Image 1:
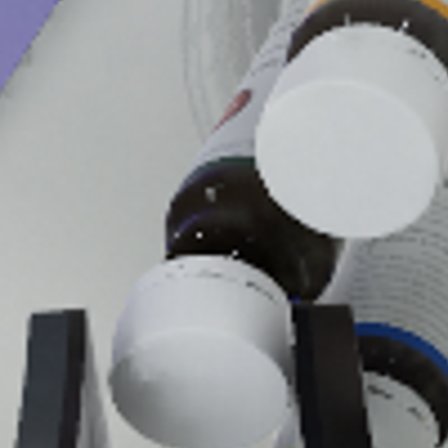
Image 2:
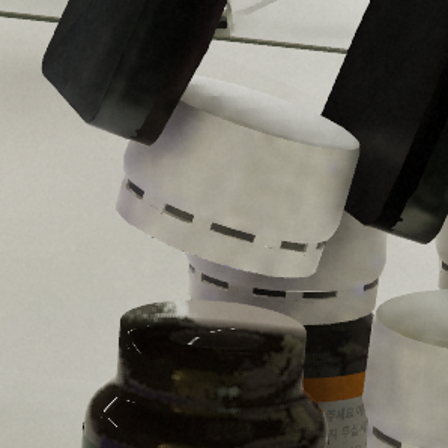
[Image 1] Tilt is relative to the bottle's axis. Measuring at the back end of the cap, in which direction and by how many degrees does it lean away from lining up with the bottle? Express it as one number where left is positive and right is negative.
-14°
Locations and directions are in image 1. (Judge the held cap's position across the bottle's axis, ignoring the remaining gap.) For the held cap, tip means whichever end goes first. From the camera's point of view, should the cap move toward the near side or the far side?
Toward the far side.
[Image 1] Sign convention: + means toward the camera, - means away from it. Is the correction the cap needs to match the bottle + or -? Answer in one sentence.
The correction is -.
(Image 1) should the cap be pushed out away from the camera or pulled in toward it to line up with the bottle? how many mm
pushed out away from the camera, 2.3 mm
